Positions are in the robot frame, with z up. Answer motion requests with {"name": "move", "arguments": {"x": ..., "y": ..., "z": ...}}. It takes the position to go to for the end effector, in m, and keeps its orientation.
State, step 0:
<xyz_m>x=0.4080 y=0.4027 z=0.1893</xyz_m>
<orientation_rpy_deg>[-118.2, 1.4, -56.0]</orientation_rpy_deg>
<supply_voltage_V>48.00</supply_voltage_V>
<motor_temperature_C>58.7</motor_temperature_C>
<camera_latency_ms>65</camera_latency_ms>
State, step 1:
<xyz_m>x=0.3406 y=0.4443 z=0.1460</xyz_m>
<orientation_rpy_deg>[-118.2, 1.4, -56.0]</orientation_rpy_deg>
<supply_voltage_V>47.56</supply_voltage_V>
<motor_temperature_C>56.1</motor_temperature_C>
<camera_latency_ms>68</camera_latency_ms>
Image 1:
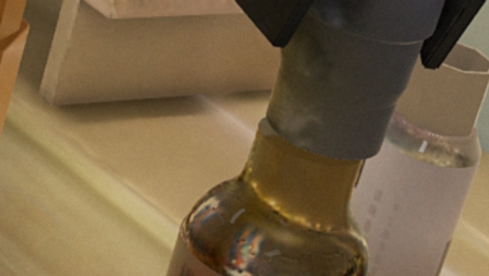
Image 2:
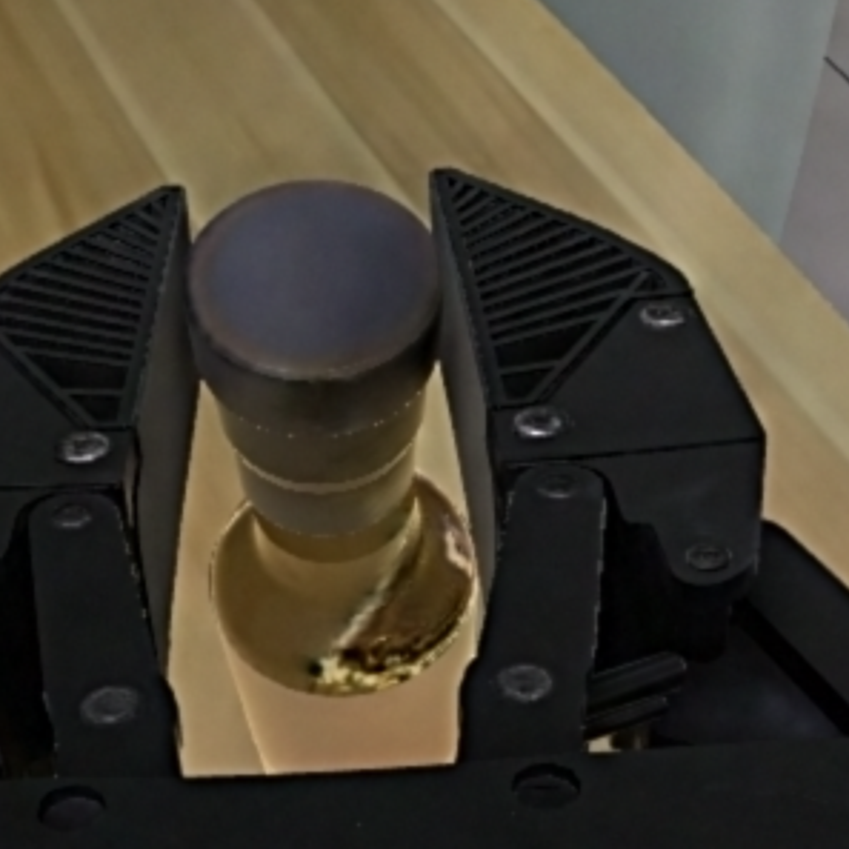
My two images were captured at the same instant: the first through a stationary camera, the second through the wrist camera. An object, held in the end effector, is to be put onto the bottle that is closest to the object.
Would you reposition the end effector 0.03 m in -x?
{"name": "move", "arguments": {"x": 0.3106, "y": 0.4443, "z": 0.1460}}
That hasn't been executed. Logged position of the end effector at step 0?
x=0.4080 y=0.4027 z=0.1893
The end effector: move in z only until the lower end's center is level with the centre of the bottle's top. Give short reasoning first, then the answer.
Now at x=0.3406 y=0.4443 z=0.1460
Move by x=0.0000 y=0.0000 z=-0.0036
x: 0.3406 + 0.0000 = 0.3406
y: 0.4443 + 0.0000 = 0.4443
z: 0.1460 - 0.0036 = 0.1424
Final answer: {"name": "move", "arguments": {"x": 0.3406, "y": 0.4443, "z": 0.1424}}
